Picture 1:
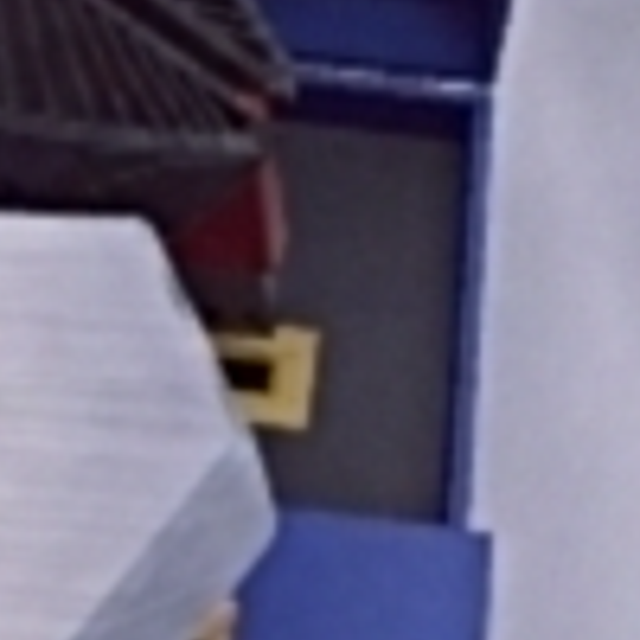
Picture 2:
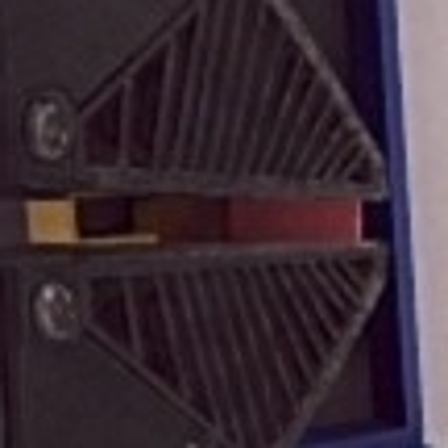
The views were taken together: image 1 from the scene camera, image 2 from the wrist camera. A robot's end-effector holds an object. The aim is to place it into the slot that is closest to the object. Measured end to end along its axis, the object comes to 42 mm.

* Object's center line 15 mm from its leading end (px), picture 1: [226, 258]
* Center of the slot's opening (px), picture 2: [127, 216]
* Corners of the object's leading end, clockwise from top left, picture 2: [133, 200], [221, 203], [222, 235], [133, 234]
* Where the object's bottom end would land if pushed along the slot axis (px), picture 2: [139, 213]
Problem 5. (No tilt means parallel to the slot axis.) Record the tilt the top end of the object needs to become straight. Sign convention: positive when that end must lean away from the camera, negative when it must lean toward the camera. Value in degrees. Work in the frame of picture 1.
-4°
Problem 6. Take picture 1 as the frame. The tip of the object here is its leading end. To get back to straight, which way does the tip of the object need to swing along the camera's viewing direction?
Away from the camera
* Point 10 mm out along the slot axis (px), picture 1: [228, 334]
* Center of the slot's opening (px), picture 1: [230, 368]
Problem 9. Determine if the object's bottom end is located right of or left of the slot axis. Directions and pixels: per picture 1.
Right
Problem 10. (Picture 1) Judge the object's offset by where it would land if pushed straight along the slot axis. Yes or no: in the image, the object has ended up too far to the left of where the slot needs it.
No
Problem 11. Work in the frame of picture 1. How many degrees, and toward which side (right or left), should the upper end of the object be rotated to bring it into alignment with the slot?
6° to the right
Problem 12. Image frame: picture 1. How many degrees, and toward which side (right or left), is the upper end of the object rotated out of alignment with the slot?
6° to the left
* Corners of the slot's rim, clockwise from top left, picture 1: [188, 342], [280, 353], [273, 395], [180, 384]
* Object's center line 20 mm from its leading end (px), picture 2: [229, 219]
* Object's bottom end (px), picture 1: [240, 325]
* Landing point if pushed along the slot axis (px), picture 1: [242, 368]
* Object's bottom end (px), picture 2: [178, 218]
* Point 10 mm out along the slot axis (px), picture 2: [158, 220]
